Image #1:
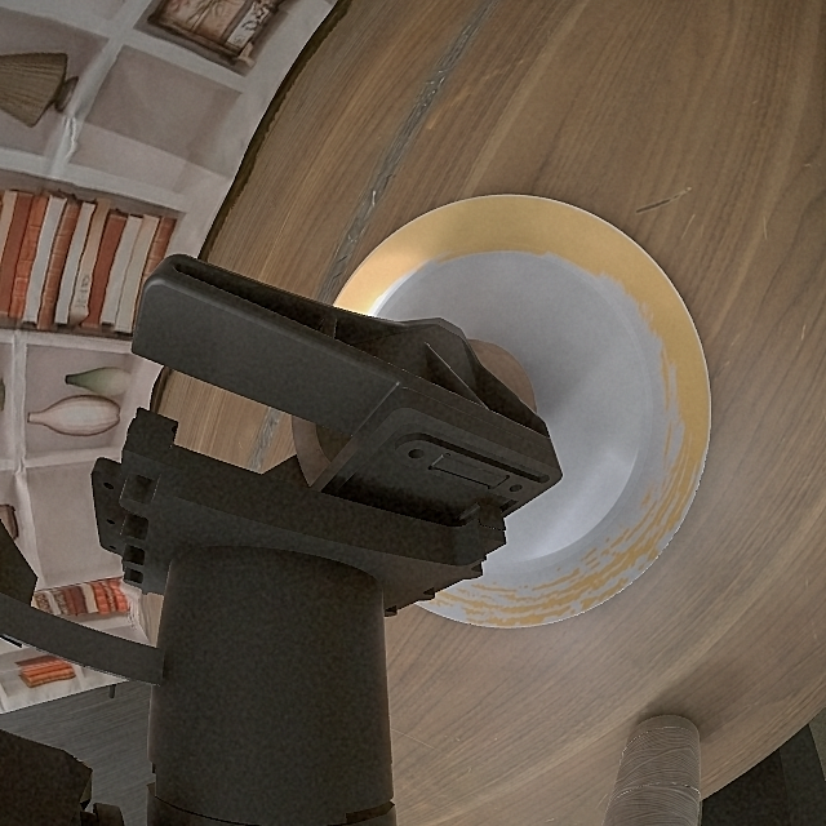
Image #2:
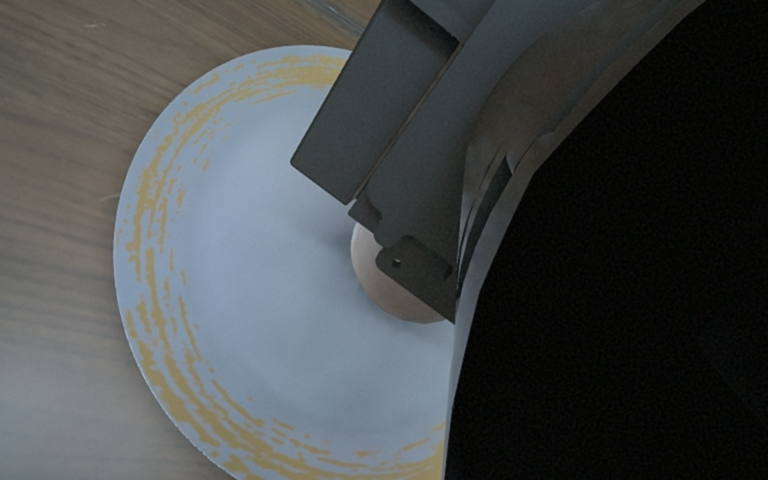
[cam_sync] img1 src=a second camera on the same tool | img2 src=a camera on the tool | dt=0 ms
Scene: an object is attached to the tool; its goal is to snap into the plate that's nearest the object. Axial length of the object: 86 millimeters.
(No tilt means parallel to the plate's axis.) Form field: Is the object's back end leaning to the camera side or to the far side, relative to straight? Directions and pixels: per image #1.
The back end leans 11° to the far side.
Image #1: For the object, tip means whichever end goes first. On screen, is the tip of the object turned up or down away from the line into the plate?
up
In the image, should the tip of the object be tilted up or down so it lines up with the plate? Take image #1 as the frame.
down
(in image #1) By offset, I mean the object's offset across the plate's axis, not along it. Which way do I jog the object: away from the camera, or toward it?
away
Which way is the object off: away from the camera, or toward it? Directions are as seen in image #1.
toward
